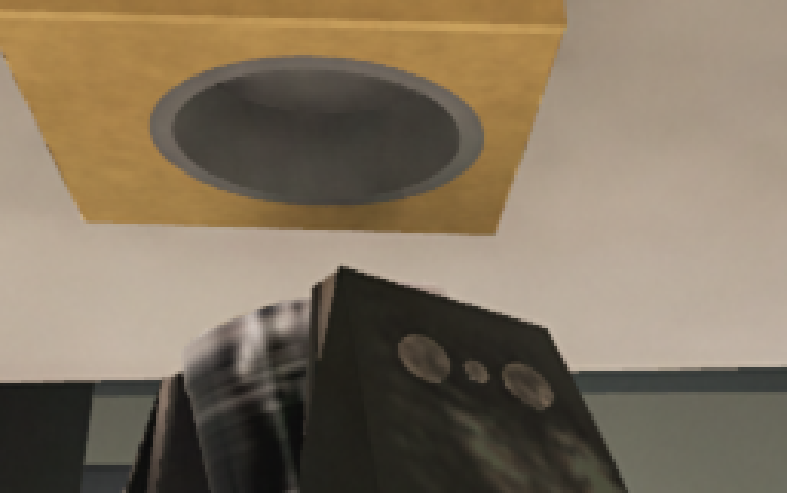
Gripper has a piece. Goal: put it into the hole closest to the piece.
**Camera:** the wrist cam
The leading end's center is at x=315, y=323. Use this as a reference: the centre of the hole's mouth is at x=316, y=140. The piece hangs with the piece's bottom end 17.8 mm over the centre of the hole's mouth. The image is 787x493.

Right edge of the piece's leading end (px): x=447, y=293
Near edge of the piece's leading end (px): x=321, y=291
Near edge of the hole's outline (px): x=319, y=69
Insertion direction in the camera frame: [0.04, -0.87, 0.50]
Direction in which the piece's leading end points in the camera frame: [-0.23, -0.89, 0.40]
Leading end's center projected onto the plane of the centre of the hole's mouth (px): x=320, y=182
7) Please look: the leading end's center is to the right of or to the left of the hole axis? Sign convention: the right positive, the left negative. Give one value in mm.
0.7
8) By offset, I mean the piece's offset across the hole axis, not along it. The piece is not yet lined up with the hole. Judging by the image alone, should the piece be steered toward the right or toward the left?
Toward the left
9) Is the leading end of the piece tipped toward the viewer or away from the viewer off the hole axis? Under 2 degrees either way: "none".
Toward
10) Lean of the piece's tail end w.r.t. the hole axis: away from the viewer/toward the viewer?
Away
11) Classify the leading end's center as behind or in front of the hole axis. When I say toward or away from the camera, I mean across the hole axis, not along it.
Behind
